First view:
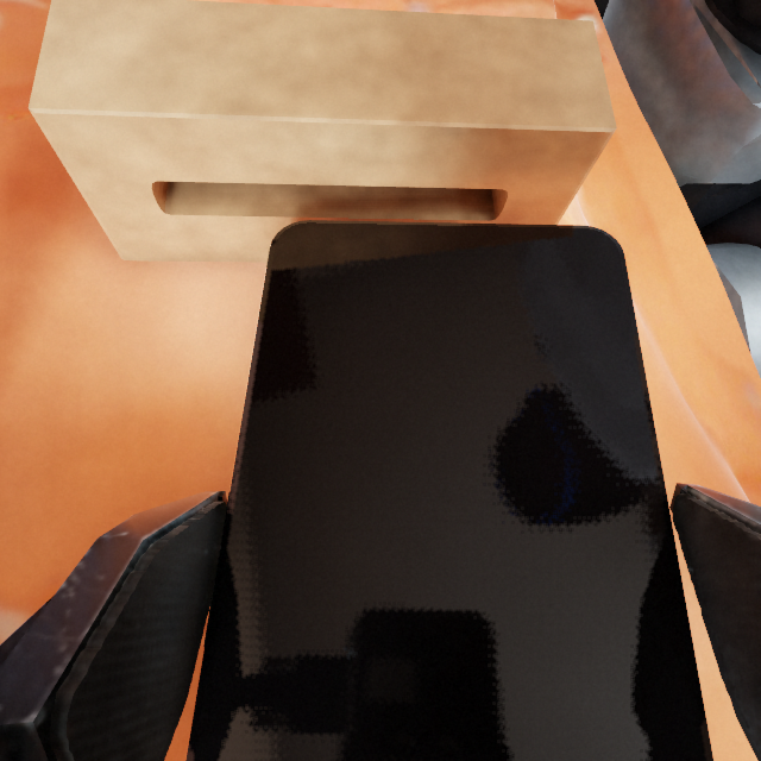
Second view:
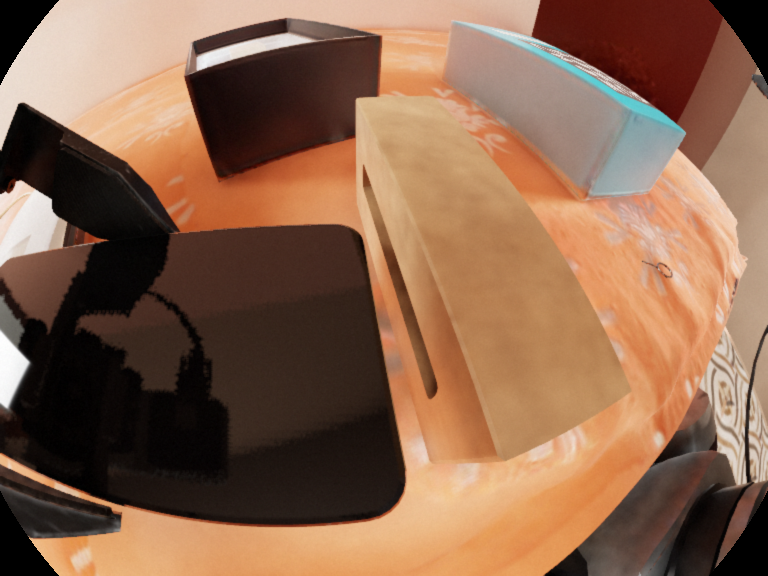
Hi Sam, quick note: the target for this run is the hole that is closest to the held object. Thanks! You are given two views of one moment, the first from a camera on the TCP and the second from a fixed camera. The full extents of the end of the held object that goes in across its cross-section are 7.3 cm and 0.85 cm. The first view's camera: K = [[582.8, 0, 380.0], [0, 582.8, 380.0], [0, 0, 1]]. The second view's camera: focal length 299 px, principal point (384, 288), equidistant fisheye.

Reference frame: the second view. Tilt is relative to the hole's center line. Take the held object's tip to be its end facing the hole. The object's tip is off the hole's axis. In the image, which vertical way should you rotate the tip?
Up
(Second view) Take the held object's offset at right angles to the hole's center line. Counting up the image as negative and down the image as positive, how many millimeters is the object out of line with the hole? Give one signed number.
+19.3 mm
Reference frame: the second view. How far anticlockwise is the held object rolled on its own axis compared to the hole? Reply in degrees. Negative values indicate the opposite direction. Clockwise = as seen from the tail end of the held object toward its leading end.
6
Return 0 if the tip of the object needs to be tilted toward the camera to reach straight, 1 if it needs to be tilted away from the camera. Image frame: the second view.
0
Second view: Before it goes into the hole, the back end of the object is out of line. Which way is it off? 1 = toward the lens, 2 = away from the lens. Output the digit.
1
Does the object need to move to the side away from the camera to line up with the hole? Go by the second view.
Yes
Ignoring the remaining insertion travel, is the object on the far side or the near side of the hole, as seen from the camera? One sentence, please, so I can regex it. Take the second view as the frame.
It is on the near side.
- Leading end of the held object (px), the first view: (443, 232)
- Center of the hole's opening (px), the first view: (334, 202)
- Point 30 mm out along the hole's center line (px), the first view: (335, 327)
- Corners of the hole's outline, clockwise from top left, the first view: (147, 180), (511, 189), (497, 221), (162, 214)
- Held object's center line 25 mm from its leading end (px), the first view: (443, 332)
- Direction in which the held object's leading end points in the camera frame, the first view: [0.05, -0.90, 0.44]
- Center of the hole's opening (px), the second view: (389, 256)
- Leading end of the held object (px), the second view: (380, 340)
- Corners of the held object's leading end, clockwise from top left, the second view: (363, 228), (414, 495), (405, 496), (361, 249)
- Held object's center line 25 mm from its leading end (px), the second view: (265, 346)
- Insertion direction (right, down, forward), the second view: [0.97, -0.17, 0.17]
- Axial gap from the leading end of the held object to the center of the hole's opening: 0.81 cm
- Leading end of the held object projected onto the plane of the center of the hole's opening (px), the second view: (415, 333)
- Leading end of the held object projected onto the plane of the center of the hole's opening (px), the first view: (440, 200)
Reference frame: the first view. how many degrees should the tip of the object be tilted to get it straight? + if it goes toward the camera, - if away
+6°
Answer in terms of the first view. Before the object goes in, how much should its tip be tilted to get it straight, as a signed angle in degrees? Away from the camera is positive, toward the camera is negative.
-6°
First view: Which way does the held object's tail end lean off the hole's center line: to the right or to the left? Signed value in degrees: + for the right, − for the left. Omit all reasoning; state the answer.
-4
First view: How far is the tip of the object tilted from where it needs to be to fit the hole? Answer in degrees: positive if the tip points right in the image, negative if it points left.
+4°
